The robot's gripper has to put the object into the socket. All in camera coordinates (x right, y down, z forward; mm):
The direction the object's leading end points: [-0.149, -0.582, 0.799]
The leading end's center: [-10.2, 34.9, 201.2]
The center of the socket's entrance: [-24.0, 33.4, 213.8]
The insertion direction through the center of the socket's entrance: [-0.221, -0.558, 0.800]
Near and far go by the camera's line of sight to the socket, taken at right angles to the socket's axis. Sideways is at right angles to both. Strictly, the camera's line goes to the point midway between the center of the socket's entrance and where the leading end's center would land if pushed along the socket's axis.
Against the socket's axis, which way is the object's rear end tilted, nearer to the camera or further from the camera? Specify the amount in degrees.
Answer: 0.7° further

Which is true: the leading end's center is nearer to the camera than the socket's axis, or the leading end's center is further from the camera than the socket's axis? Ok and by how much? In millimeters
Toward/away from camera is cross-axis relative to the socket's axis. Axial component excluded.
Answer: 4.7 mm nearer

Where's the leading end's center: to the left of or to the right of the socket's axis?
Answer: right

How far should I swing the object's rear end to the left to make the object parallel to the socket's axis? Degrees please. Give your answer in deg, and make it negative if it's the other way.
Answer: -4.3
